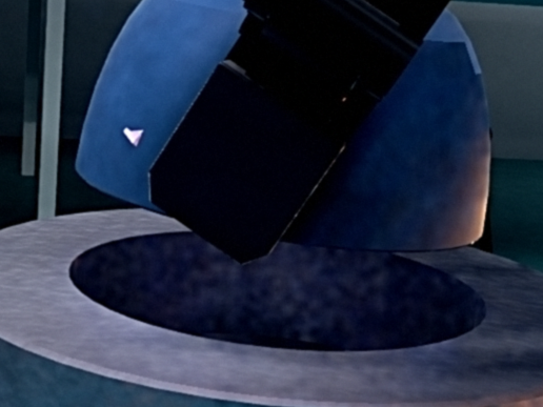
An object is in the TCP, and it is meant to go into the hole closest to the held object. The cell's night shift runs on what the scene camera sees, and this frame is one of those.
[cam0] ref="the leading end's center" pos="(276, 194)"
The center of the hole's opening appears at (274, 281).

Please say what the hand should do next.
Tilt the object's tail end 4° left, pivoting on its leading end. Shift the object 1.1 mm right. Then slide it straight in.

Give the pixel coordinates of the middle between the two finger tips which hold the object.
(242, 179)

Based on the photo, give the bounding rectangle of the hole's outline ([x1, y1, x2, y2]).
[69, 231, 485, 351]

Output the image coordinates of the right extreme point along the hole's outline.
(484, 302)

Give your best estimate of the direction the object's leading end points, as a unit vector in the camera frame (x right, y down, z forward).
[-0.14, 0.95, 0.27]

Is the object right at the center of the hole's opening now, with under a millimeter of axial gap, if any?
No

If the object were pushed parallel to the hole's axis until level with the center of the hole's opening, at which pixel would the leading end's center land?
(268, 280)
